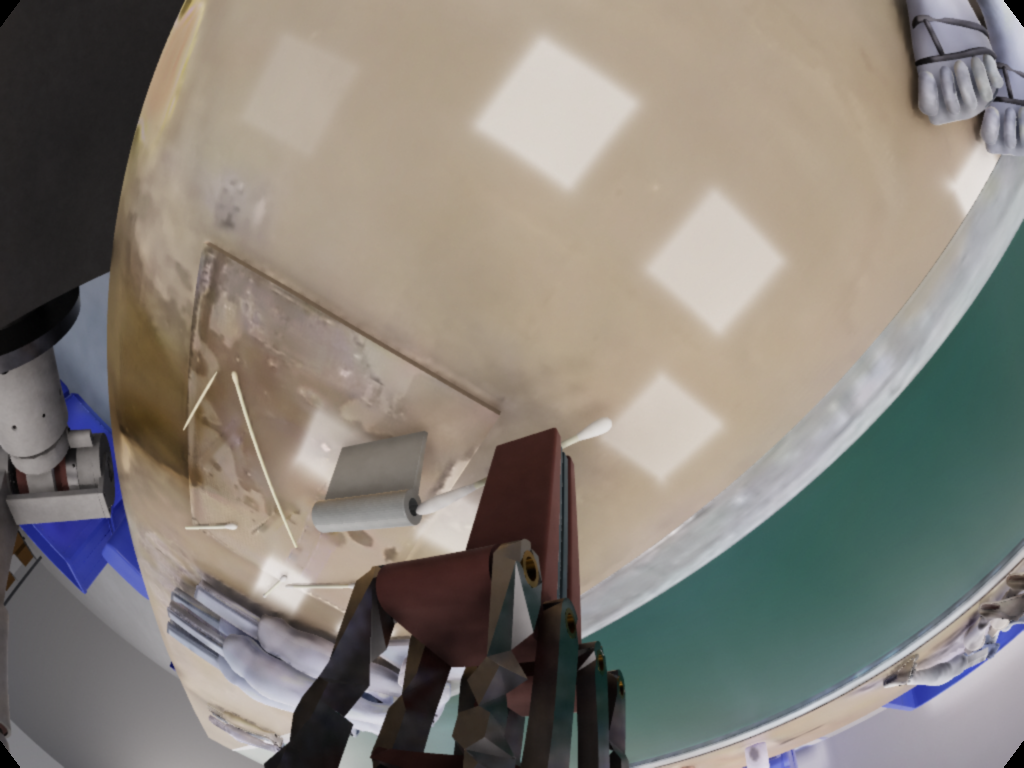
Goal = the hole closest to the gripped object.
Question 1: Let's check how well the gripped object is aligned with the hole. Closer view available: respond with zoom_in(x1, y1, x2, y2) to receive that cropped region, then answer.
zoom_in(390, 450, 490, 550)
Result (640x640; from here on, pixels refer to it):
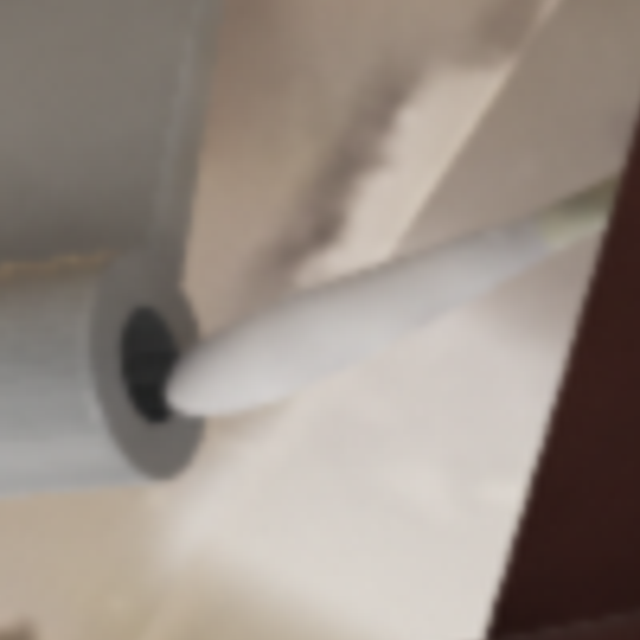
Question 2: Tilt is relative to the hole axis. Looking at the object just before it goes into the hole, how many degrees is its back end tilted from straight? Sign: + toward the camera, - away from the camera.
-7°
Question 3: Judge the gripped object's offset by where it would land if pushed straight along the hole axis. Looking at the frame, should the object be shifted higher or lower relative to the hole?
Higher
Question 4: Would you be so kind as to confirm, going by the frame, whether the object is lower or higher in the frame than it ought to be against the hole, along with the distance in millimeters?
Lower, 2 mm
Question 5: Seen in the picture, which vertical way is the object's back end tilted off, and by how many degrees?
Up, 15°
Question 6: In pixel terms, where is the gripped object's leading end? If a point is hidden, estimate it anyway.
(169, 397)
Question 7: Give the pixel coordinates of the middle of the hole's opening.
(150, 365)
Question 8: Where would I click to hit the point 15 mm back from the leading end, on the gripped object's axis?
(417, 288)
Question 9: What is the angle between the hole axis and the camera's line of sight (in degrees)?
60
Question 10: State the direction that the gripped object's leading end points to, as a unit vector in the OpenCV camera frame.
[-0.90, 0.44, 0.04]
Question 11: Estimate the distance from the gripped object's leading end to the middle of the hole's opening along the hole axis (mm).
0
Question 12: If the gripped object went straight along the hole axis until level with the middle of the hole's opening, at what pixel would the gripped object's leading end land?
(163, 398)
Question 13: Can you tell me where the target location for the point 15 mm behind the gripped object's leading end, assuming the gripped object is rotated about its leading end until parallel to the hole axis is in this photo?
(426, 365)
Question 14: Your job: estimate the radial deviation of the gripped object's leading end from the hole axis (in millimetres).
2
